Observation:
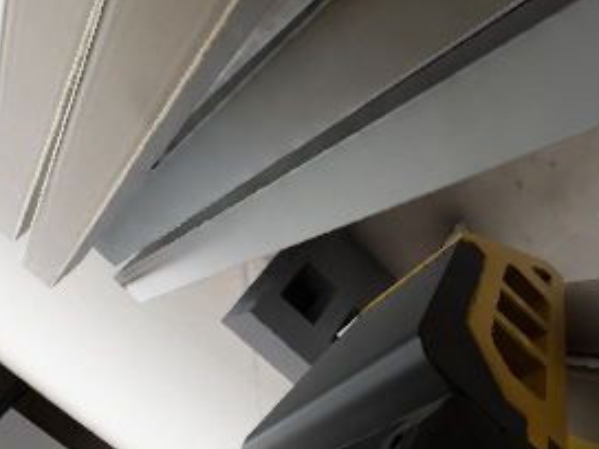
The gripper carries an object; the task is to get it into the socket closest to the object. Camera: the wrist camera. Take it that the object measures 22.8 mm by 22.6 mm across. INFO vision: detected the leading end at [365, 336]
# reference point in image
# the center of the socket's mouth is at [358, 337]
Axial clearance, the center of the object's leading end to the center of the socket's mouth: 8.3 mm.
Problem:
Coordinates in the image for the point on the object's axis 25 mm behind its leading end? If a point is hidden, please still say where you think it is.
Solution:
[374, 337]
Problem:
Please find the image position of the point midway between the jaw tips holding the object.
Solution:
[576, 321]
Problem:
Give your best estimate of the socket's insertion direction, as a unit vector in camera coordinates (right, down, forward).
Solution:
[-0.56, 0.26, 0.79]
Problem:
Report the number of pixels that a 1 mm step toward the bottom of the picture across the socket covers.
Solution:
1.8
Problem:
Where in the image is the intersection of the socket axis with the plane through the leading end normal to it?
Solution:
[365, 336]
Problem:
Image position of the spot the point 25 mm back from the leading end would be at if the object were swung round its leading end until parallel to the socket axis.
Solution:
[389, 332]
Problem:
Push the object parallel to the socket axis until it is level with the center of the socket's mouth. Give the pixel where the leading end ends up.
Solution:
[357, 338]
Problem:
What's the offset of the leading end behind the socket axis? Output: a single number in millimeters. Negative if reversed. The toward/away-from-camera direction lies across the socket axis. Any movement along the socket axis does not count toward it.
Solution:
-0.4
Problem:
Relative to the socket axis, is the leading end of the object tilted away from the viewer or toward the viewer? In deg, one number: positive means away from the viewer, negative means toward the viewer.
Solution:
20
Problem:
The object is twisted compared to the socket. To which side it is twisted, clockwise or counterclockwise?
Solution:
Clockwise
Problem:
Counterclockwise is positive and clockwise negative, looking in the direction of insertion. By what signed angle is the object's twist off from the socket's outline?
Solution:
-10°
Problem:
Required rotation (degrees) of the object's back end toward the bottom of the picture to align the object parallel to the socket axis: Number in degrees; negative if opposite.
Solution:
-3
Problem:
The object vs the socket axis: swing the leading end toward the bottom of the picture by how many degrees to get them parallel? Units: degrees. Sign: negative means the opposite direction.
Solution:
3
